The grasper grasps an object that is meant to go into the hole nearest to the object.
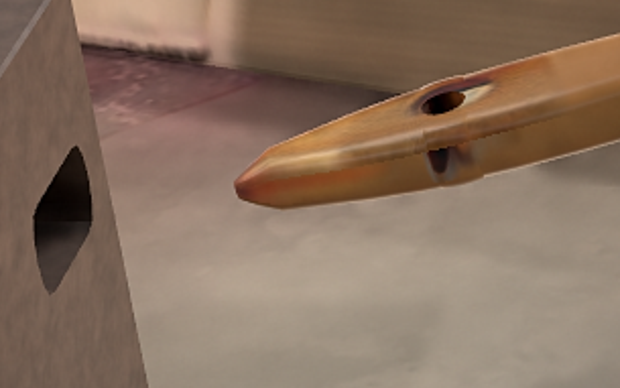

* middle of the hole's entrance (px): [63, 219]
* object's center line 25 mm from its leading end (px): [404, 144]
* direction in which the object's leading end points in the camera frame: [-0.95, 0.26, 0.15]

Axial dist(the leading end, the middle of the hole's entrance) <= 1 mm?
no
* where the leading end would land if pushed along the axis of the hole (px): [65, 192]

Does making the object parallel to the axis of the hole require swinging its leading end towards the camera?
no

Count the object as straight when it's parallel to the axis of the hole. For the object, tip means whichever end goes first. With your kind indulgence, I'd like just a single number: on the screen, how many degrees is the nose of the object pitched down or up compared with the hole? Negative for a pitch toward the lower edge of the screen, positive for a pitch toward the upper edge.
-14°

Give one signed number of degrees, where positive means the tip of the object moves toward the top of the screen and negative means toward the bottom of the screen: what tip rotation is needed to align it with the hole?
14

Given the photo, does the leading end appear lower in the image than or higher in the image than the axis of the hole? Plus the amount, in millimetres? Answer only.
3.8 mm higher

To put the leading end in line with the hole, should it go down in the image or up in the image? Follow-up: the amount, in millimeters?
3.8 mm down
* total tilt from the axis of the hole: 17°
